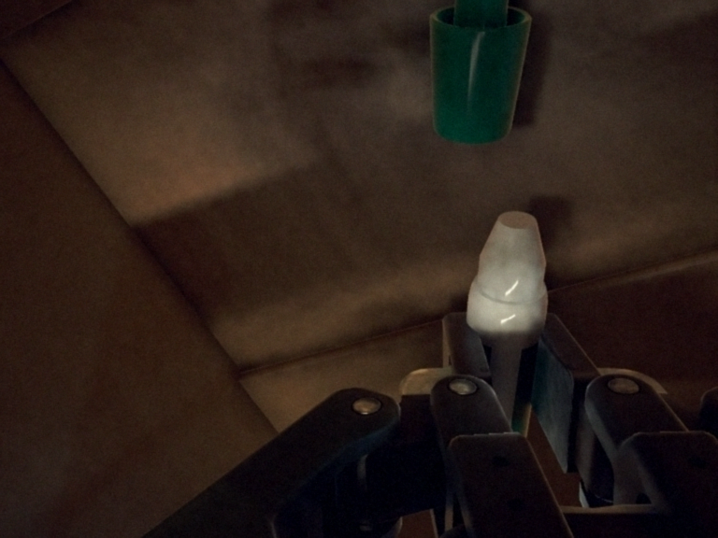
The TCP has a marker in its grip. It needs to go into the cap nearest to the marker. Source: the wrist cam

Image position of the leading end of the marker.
(517, 219)
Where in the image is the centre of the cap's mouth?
(471, 128)
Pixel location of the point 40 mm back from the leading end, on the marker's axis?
(499, 364)
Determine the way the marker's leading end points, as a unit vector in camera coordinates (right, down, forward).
[-0.02, -0.85, -0.53]
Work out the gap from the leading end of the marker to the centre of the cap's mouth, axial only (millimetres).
17 mm
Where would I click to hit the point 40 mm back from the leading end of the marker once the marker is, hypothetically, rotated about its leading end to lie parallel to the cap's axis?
(499, 359)
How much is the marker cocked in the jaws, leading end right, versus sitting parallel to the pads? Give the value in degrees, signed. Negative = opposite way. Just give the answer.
0
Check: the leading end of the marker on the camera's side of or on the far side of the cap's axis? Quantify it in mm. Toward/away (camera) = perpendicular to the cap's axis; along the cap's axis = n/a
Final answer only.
Camera's side, 8 mm
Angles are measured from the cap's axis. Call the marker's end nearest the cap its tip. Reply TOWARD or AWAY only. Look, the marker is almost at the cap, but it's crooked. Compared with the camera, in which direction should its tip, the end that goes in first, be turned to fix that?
TOWARD
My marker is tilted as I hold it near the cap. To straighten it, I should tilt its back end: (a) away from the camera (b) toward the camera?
a
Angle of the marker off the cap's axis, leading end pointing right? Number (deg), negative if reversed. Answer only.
0
